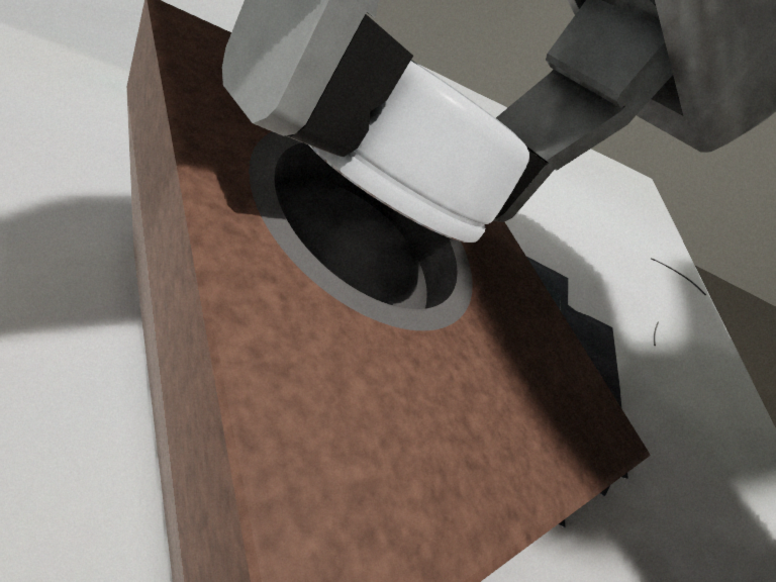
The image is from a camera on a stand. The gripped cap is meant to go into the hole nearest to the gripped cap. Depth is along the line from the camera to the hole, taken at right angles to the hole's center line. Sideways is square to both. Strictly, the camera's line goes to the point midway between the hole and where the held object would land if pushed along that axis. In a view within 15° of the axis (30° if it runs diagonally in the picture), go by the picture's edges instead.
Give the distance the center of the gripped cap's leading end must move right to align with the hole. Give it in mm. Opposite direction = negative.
1.9
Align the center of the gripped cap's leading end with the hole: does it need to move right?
Yes
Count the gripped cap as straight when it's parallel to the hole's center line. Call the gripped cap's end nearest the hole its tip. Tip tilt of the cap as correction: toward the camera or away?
As correction, the tip should be tilted 16° away from the camera.
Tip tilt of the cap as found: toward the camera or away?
As found, the tip is tilted 16° toward the camera.
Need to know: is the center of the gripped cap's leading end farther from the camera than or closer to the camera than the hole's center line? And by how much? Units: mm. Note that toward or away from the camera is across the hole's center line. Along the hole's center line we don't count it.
Closer, 1.2 mm
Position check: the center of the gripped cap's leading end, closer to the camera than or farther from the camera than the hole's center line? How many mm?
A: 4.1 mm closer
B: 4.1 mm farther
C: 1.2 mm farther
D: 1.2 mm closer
D
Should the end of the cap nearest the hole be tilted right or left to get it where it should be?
left
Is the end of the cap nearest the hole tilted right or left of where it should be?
right
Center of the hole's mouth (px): [376, 218]
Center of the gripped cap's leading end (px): [392, 183]
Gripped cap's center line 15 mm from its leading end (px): [435, 113]
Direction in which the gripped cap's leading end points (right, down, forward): [-0.52, 0.77, 0.38]
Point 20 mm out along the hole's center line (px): [436, 146]
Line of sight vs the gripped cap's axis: 80°
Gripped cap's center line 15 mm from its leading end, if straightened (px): [441, 122]
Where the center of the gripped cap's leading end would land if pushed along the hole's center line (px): [367, 215]
